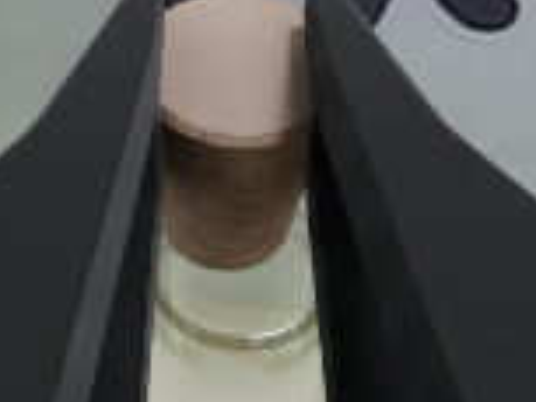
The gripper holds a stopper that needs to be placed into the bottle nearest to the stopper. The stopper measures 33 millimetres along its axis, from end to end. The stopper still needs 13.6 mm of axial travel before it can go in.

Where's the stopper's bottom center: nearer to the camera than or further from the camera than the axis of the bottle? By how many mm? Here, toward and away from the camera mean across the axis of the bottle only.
nearer, 1.5 mm
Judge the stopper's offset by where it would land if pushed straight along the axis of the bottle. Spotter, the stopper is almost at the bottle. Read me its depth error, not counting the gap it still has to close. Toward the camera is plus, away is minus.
+1.5 mm
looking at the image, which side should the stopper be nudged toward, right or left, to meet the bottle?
right
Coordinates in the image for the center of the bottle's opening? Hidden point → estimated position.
(243, 264)
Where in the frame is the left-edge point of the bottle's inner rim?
(164, 258)
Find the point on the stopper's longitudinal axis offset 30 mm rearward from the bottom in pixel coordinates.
(238, 79)
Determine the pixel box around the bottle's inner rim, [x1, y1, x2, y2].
[164, 203, 320, 329]
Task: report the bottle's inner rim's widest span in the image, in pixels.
156 px
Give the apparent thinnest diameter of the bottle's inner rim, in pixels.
124 px
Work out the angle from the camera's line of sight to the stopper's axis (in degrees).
32.2°
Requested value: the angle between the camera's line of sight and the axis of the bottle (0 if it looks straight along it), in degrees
31.1°
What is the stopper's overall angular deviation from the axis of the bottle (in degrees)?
1.8°
